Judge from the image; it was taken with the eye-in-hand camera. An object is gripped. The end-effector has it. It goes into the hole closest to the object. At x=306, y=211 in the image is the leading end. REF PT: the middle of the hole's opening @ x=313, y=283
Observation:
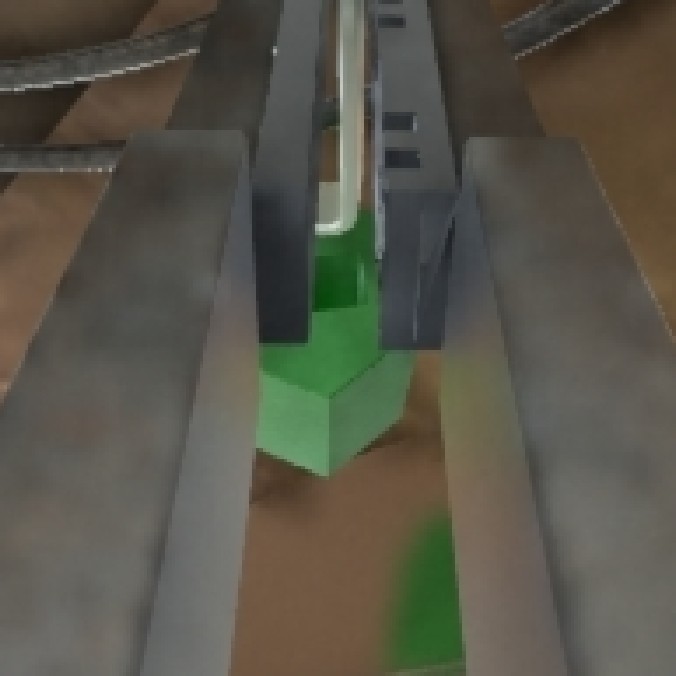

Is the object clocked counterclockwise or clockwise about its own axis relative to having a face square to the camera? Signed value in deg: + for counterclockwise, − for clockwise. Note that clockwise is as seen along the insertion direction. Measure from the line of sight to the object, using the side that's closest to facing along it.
-10
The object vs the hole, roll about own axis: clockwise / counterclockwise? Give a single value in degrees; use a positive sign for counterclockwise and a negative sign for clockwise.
-15
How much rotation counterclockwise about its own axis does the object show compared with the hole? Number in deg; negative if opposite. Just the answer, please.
-15
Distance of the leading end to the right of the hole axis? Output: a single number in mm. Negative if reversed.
-1
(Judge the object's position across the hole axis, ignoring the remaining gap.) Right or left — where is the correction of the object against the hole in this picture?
Right
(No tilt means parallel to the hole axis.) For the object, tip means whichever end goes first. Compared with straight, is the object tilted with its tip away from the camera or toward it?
It's tilted with its tip toward the camera.
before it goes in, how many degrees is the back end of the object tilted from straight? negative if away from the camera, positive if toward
-8°
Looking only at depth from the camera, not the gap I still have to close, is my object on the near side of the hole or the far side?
It's on the far side.
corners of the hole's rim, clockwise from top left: x=259, y=263, x=359, y=251, x=369, y=304, x=265, y=318
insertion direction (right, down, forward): [-0.03, 0.57, 0.82]
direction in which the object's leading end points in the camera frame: [0.00, 0.68, 0.73]
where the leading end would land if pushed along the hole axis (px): x=307, y=266
